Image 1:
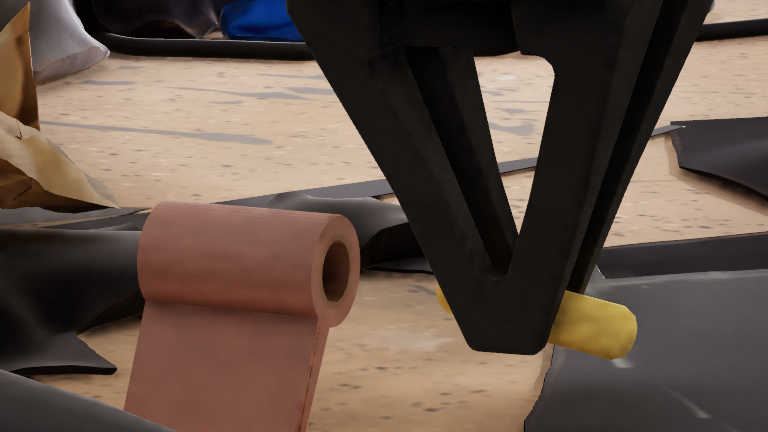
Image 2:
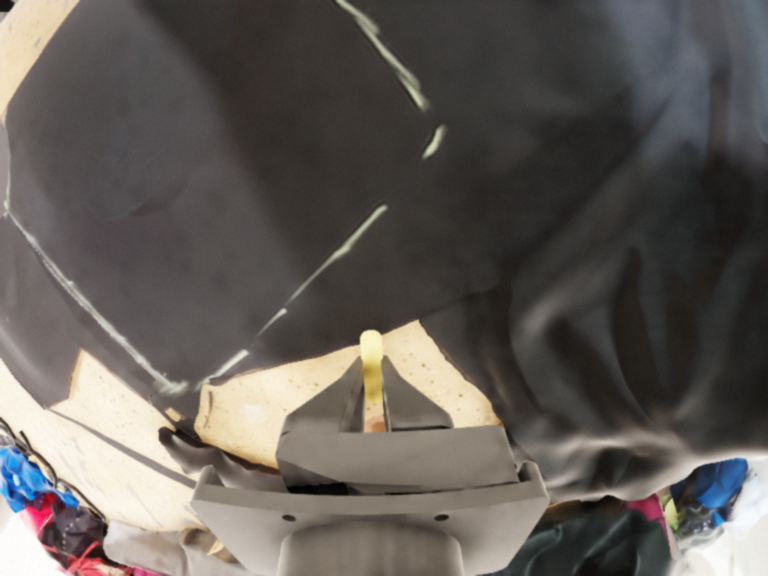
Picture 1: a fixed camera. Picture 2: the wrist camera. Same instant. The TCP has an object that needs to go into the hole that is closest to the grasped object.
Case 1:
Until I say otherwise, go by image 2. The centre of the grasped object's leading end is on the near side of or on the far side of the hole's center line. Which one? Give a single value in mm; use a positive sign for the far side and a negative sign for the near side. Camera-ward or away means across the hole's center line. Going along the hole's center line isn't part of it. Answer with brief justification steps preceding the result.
Image 2: leading end at (374, 400), hole at (381, 429)
Image 1: leading end at (441, 285), hole at (336, 271)
Let g be the gap along the axis, d the offset away from image 2's camera, and s the offset to the right in image 2
s ≈ -2.4 mm
In image 2 it looks 15.3 mm out along the axis: 0.67 g + 0.74 d + 0.01 s = 15.3
In image 1 it looks 0.8 mm across the axis (down is positive): 0.95 d + 0.3 s = 0.8
Solving: g = 21.1 mm, d = 1.6 mm
So: 1.6
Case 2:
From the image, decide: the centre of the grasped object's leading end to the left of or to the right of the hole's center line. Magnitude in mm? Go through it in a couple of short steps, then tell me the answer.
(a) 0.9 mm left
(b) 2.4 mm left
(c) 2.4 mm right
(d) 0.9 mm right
Leading end at (374, 400), hole at (381, 429)
Gap along the axis ≈ 21.2 mm
Pushed straight in, it lands at (376, 427)
Its miss has a component of 4.3 px left
Scale that way ≈ 1.8 px/mm
Offset = 4.3 / 1.8 = 2.4 mm
So: b
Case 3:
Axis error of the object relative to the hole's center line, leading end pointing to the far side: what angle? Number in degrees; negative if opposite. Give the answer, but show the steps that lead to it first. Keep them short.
If it were straight, the object would be seen about 47° from end-on
It's seen about 56° from end-on
Its back end leans 56 - 47 = 9° to the far side, so its leading end points to the near side
So: -9
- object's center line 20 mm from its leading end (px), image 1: (537, 311)
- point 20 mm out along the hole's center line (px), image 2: (379, 404)
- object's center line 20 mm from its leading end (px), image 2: (372, 367)
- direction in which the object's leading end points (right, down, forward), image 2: [0.04, 0.96, 0.27]
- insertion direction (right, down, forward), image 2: [0.04, 0.90, 0.43]
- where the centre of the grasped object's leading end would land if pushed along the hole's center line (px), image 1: (341, 275)
